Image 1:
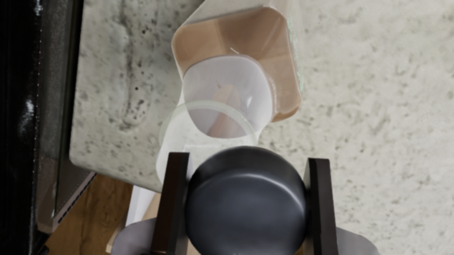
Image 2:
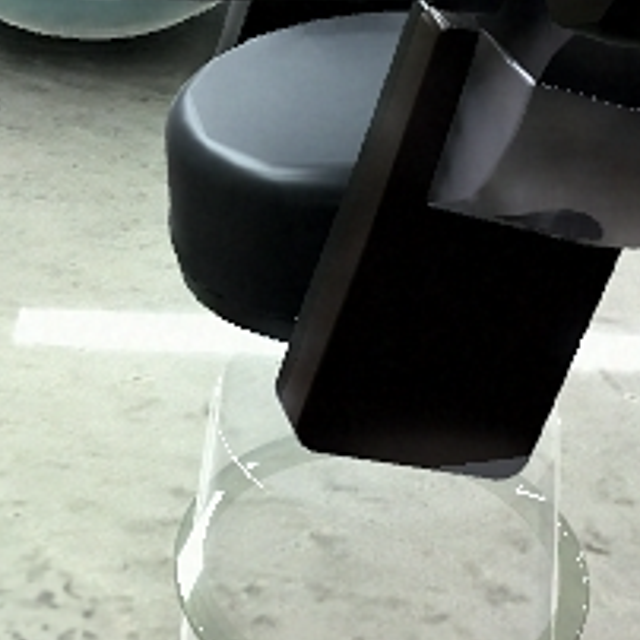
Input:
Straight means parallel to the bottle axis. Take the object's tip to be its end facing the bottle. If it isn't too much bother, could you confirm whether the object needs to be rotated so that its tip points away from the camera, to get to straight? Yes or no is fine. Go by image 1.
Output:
No
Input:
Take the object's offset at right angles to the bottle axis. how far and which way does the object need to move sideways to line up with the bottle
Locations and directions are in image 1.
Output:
19 mm left
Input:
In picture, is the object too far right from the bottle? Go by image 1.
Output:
Yes
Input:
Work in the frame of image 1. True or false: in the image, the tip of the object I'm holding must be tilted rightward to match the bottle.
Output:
True
